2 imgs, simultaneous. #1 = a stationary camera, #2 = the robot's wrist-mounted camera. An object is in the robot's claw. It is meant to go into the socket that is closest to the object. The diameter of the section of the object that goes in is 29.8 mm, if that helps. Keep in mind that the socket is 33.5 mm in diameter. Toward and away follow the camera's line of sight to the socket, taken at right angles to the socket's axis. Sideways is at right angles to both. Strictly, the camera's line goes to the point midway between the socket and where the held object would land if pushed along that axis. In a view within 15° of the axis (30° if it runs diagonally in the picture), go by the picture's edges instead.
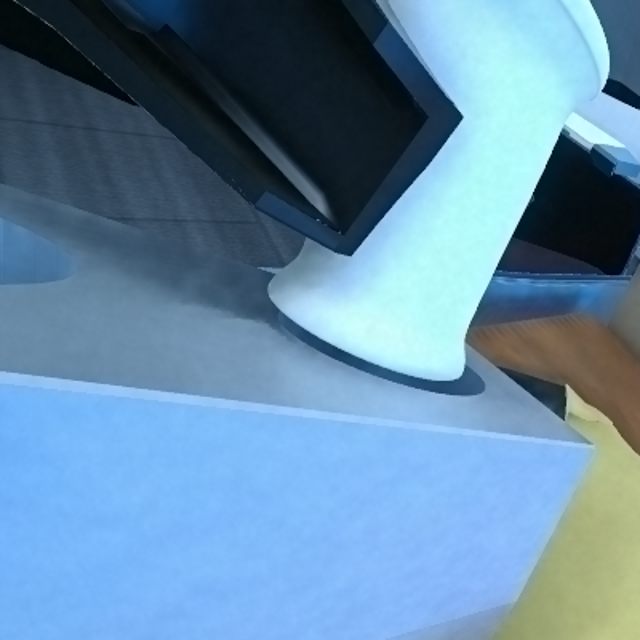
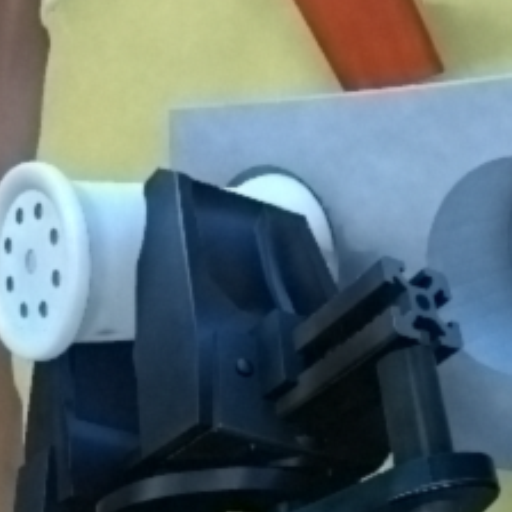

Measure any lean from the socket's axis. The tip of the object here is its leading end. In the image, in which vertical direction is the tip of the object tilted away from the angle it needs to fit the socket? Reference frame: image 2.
Down
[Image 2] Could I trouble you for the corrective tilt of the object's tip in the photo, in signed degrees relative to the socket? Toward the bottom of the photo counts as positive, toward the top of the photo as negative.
-5°
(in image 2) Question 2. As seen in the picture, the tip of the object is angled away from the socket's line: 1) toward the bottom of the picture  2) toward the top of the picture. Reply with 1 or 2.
1
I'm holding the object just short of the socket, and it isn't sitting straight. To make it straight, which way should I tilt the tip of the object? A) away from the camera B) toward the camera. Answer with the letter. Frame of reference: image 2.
A
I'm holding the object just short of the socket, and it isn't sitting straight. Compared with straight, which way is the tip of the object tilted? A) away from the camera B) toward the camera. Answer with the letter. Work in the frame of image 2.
B
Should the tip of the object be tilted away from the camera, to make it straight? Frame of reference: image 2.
Yes
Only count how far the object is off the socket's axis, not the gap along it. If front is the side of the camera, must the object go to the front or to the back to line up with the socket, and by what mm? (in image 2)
To the back, 3.7 mm.
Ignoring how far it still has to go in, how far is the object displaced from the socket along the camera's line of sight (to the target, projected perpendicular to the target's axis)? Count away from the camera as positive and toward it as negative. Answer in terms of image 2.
-3.7 mm
